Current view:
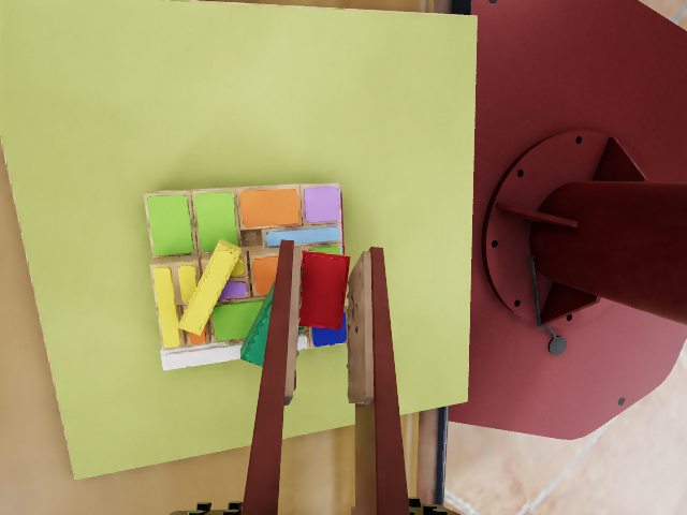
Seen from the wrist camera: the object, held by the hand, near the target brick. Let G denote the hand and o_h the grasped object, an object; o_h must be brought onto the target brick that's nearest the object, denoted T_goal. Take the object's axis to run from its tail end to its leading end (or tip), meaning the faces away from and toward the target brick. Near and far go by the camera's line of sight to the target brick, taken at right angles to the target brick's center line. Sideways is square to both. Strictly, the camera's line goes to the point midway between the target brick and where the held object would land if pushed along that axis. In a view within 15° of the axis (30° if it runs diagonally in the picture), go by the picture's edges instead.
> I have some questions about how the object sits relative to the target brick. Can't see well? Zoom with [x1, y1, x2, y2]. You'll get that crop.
[180, 150, 490, 460]
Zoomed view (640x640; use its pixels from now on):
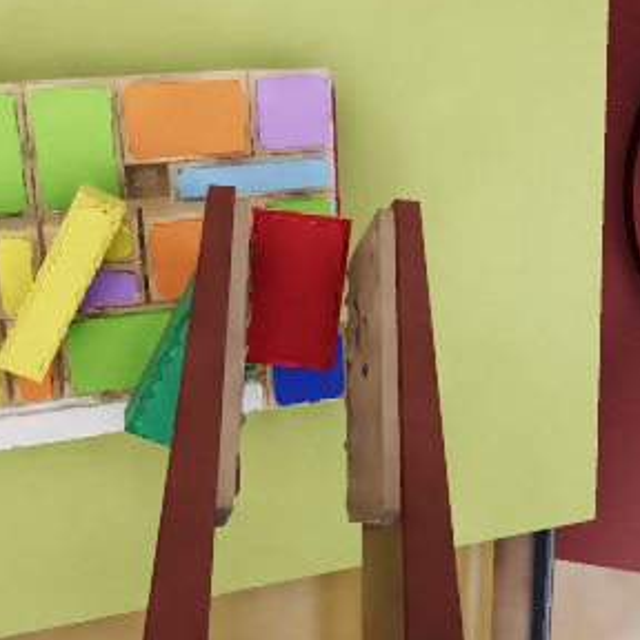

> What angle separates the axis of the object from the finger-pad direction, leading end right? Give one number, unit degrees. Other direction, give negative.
1

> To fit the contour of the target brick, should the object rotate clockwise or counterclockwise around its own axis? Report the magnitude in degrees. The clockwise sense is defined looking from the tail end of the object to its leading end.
19° clockwise

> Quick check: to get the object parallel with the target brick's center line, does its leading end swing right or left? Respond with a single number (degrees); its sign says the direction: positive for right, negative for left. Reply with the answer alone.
-2

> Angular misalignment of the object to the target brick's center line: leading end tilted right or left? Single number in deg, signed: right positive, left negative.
2

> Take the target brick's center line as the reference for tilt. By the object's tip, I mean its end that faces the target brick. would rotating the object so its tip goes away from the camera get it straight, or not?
no

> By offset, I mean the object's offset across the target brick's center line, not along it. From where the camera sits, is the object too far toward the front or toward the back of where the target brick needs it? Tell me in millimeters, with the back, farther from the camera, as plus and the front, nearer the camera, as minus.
-10 mm

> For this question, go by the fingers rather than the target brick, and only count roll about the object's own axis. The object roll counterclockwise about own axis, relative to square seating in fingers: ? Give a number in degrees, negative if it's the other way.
-2

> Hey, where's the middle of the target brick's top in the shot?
(208, 370)

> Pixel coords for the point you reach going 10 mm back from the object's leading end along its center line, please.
(292, 290)

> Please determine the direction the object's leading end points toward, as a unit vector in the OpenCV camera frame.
[-0.14, -0.06, 0.99]

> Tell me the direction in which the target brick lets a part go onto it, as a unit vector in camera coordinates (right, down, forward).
[-0.25, -0.19, 0.95]

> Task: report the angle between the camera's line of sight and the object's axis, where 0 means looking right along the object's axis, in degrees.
9

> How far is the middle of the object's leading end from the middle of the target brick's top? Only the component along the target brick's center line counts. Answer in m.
0.005 m

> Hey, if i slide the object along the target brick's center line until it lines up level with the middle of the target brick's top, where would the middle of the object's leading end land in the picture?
(282, 275)

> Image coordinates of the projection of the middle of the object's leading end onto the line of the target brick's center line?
(210, 380)
